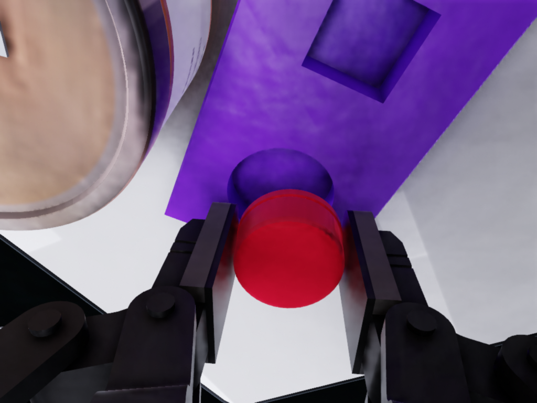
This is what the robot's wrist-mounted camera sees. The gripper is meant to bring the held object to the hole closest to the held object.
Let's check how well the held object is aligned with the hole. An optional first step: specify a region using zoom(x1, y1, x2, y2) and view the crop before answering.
zoom(200, 110, 440, 350)
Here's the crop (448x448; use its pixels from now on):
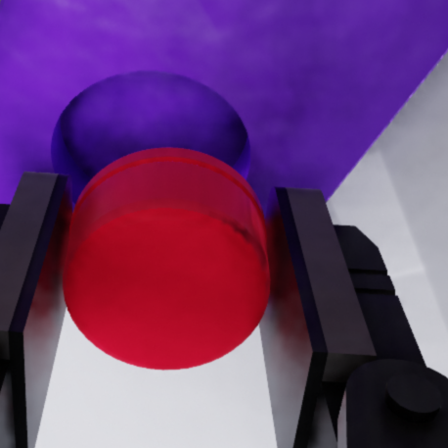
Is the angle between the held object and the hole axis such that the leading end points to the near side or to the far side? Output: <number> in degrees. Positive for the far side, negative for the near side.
8.5
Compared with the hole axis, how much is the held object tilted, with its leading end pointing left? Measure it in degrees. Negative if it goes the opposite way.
0.8
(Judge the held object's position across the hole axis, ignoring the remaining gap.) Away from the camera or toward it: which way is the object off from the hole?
away
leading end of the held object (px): (167, 234)
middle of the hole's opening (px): (149, 159)
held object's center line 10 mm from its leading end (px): (165, 274)
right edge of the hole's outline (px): (252, 169)
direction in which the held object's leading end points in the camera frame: [0.07, -0.49, 0.87]
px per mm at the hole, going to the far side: 4.9
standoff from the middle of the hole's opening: 12 mm
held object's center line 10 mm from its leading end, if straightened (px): (163, 281)
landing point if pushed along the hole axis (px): (170, 186)
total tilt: 8.5 degrees
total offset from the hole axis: 6 mm
